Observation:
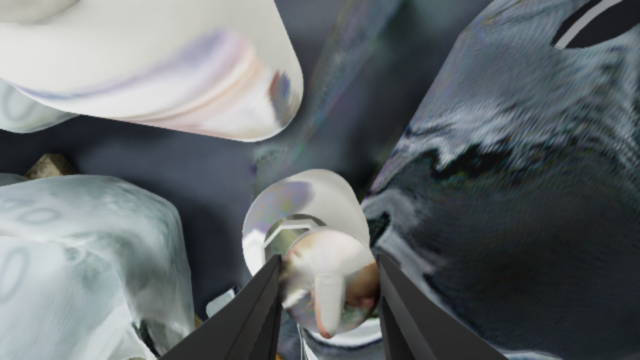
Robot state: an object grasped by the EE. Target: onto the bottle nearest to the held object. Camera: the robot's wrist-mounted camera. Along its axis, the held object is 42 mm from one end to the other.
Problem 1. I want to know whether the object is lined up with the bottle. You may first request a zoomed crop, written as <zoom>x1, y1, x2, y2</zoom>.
<zoom>200, 90, 470, 360</zoom>
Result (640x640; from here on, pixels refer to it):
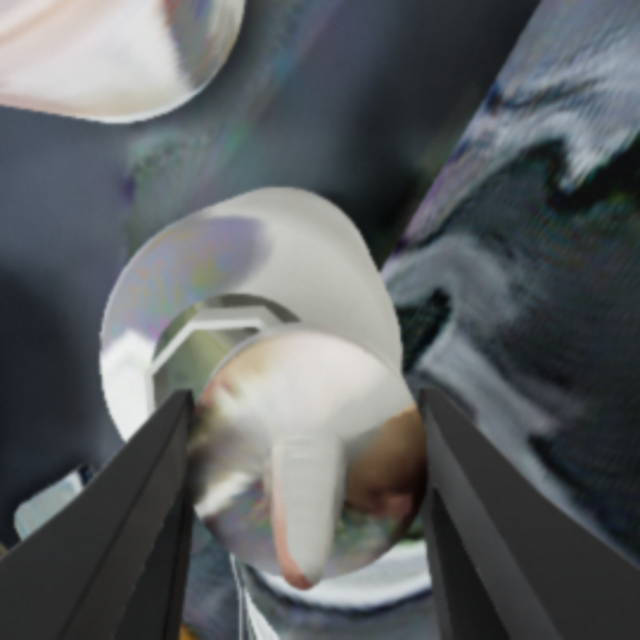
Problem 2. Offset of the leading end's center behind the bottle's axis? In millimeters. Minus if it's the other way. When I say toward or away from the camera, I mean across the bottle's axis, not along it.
0.3
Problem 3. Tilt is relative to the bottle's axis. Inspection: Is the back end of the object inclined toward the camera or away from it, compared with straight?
The back end is inclined 2° toward the camera.
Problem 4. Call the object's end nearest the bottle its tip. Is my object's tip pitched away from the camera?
Yes.
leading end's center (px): (306, 429)
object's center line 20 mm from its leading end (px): (305, 482)
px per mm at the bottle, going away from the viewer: 5.6
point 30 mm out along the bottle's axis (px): (198, 487)
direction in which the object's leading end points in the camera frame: [0.04, -0.05, 1.00]
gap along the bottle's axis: 2.8 mm
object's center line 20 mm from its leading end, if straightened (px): (303, 486)
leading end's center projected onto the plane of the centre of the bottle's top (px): (307, 422)
